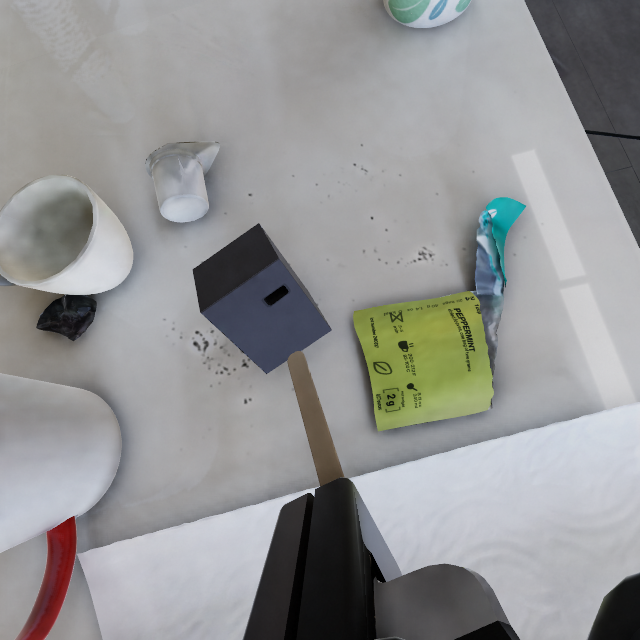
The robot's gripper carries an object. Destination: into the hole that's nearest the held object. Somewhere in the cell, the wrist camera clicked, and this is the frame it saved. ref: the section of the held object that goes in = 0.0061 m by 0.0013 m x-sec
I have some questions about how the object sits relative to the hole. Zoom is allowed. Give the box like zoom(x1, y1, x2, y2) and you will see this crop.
zoom(190, 250, 370, 430)
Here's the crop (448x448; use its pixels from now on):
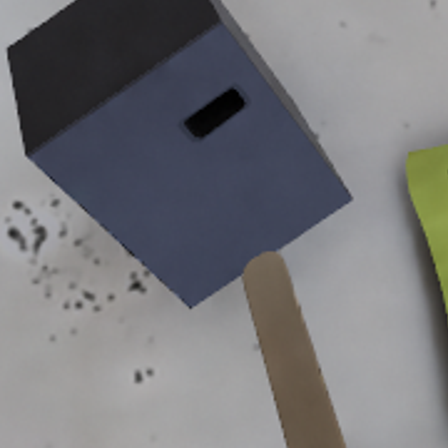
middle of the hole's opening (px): (215, 114)
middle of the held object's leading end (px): (260, 258)

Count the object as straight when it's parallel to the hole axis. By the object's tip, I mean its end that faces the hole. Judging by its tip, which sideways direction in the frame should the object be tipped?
Left

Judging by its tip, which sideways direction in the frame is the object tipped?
Right
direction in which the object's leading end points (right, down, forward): [-0.24, -0.58, 0.78]
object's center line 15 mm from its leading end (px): (285, 345)
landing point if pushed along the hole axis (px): (197, 119)

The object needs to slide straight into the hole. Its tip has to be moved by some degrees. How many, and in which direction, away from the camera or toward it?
2 degrees, toward the camera.

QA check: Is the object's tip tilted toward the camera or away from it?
The tip is tilted 2° away from the camera.
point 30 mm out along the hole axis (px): (274, 237)
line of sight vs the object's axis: 42°
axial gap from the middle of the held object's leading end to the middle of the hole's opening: 32.7 mm
